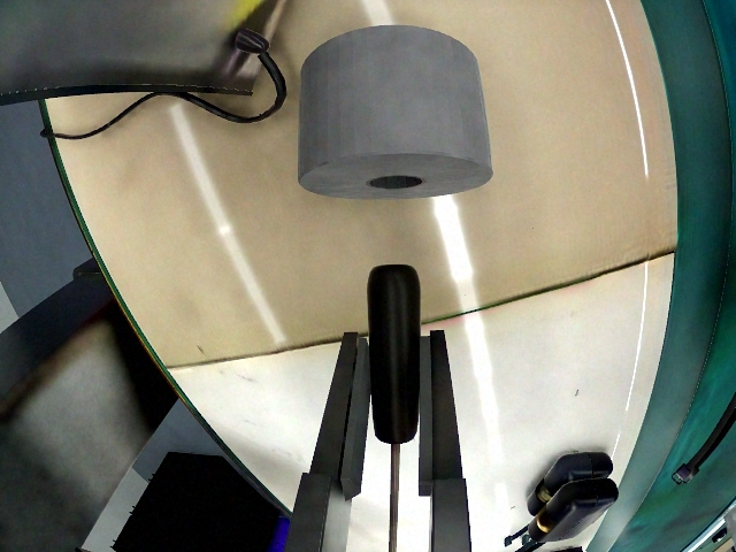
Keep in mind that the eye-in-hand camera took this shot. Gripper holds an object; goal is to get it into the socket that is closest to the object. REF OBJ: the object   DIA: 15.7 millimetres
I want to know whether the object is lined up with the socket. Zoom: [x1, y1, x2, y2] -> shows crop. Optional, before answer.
[120, 70, 540, 490]
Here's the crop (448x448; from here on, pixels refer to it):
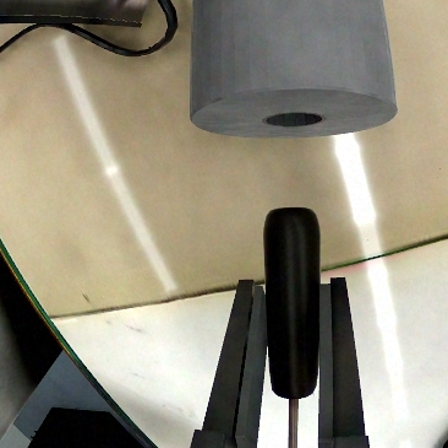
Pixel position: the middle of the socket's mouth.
x=294, y=120
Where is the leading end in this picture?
x=290, y=208
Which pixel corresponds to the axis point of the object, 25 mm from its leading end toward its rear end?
x=293, y=299
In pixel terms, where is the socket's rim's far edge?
x=294, y=126
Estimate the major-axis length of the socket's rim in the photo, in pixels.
57
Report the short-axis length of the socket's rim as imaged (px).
13
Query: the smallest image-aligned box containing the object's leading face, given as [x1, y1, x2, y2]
[266, 206, 315, 210]
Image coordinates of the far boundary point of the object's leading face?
x=291, y=209
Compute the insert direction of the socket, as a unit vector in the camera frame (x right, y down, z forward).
[-0.03, -1.00, -0.04]
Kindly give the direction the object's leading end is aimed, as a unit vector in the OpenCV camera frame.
[-0.02, -1.00, 0.04]
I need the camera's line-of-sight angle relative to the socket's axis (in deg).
77
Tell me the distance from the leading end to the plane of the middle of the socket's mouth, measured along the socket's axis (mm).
26
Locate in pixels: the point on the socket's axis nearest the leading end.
x=297, y=207
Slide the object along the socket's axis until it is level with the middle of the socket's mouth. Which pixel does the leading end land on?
x=287, y=116
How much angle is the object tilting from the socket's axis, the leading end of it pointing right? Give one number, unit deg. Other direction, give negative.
0
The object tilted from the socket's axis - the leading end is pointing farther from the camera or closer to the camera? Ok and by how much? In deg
5 degrees farther
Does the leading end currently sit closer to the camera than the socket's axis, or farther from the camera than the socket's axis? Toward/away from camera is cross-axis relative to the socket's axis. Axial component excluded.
closer
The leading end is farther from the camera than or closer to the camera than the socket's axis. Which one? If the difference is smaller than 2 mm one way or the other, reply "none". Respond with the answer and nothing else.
closer
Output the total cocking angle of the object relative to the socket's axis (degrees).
5
